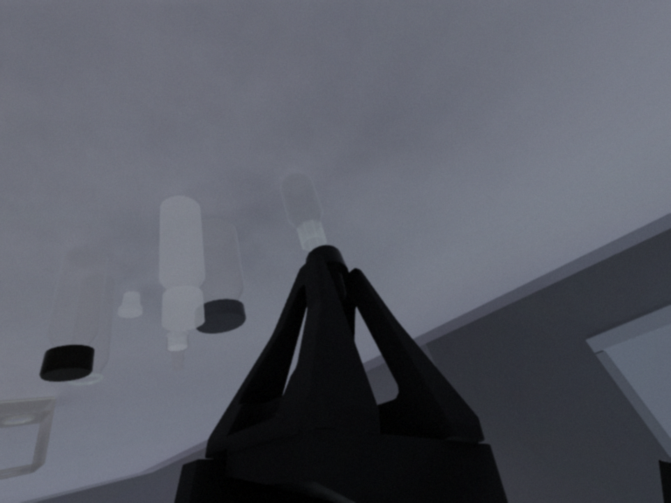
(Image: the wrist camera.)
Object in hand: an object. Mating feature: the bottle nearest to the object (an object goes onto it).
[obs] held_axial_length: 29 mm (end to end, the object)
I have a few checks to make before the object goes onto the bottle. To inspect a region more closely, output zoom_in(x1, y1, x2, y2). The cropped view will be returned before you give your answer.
zoom_in(260, 220, 360, 320)
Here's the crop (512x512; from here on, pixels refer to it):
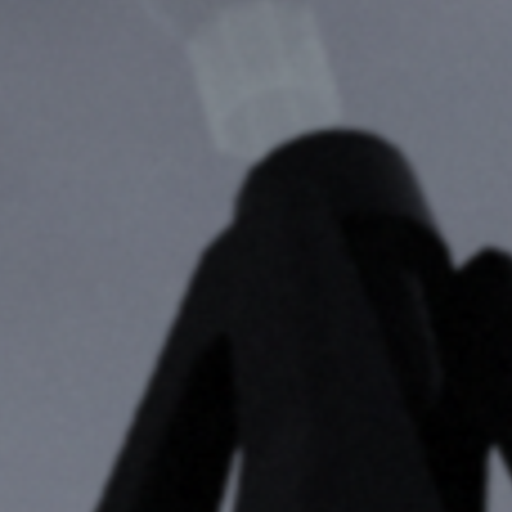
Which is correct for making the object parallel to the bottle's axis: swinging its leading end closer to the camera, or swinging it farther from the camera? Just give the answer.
closer
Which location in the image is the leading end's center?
(326, 206)
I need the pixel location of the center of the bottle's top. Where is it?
(275, 120)
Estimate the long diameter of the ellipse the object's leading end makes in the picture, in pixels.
190
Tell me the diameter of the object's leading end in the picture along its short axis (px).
146
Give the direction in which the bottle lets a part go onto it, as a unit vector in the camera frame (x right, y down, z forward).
[-0.28, -0.81, 0.52]
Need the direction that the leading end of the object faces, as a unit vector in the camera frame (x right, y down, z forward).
[-0.23, -0.57, 0.79]
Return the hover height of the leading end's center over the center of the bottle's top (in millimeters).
11.4
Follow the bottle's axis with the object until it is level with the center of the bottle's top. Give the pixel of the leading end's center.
(297, 113)
